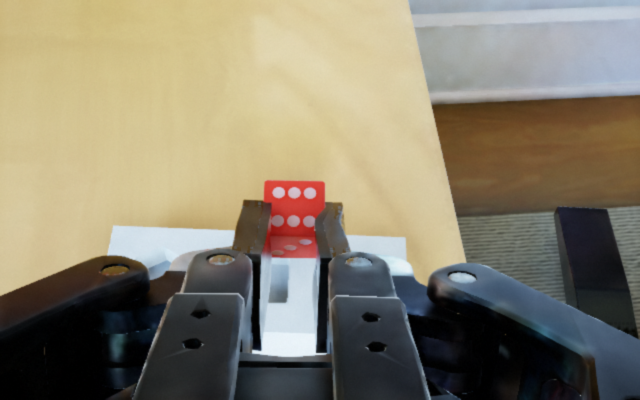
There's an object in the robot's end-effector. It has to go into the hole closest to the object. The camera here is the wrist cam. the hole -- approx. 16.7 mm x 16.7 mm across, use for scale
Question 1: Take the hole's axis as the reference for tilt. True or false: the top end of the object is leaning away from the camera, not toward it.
False

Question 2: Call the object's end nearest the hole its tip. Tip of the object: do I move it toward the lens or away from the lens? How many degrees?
Toward the lens, 5.5°

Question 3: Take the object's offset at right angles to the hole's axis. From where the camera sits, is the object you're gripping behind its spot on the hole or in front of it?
In front

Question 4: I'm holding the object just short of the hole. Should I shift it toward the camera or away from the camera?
I should shift it away from the camera.

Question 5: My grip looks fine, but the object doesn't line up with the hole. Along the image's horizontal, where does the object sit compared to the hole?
To the right of it.

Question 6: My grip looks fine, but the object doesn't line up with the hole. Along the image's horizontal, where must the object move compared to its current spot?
To the left of it.
